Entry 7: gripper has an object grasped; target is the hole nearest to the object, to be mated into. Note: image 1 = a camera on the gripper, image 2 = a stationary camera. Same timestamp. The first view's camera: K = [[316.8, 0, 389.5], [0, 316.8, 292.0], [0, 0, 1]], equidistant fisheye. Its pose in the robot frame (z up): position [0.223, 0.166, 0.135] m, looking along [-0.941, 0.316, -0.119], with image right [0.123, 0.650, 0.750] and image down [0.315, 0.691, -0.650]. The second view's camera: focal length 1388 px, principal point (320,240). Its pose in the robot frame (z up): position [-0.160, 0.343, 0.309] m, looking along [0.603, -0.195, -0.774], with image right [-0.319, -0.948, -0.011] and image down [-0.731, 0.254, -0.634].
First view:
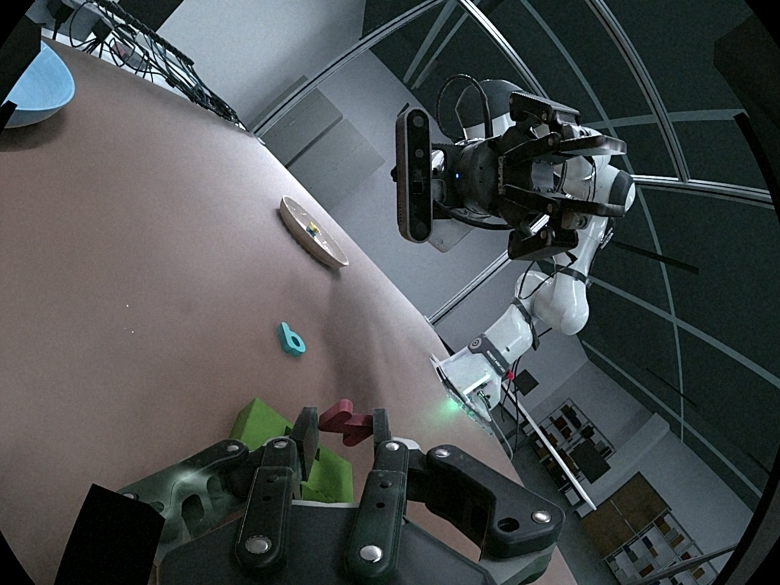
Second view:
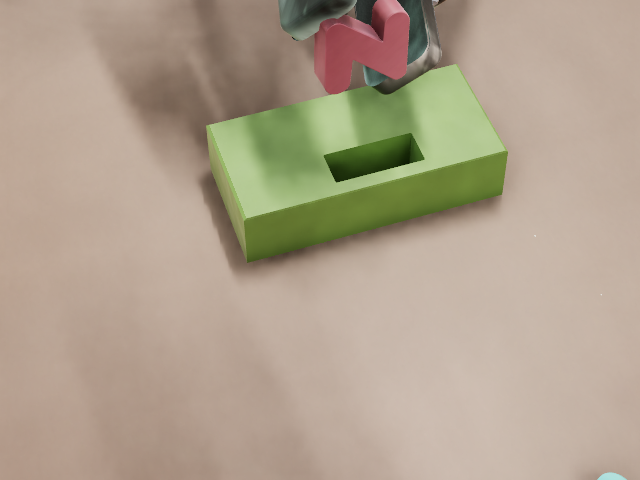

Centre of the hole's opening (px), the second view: (374,157)
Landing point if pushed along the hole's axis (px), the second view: (358,142)
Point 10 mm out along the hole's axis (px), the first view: (313,436)
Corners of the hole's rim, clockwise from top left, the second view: (323,155), (411,132), (425,159), (335,182)
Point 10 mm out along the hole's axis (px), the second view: (374,132)
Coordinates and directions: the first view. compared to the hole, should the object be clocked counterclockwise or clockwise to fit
clockwise
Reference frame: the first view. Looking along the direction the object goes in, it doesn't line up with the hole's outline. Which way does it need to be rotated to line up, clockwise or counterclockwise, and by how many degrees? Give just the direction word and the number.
clockwise 2
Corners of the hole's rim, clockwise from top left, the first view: (286,425), (319,448), (319,461), (283,438)
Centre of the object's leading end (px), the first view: (333,433)
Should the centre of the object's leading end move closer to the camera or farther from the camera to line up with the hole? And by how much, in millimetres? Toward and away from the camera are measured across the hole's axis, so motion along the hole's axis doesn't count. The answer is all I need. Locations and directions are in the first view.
4.6 mm farther
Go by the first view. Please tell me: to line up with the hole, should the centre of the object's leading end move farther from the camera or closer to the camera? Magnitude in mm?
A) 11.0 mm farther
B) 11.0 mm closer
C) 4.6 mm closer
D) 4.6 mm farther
D
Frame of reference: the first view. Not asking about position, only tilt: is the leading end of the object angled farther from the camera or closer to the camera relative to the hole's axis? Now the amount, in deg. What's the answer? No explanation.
9° farther
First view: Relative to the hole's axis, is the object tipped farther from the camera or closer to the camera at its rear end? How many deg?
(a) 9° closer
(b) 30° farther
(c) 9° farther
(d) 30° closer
a
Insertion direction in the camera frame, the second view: [0.01, 0.63, 0.77]
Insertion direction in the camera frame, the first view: [-0.75, 0.65, 0.12]
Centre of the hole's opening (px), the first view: (302,443)
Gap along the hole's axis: 24.8 mm
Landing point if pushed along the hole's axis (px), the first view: (304,453)
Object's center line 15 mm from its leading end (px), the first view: (352,420)
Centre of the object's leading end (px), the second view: (359,80)
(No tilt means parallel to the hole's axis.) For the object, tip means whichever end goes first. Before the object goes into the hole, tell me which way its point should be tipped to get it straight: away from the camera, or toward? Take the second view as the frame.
Away
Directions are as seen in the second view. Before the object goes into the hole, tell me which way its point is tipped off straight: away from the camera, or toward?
Toward
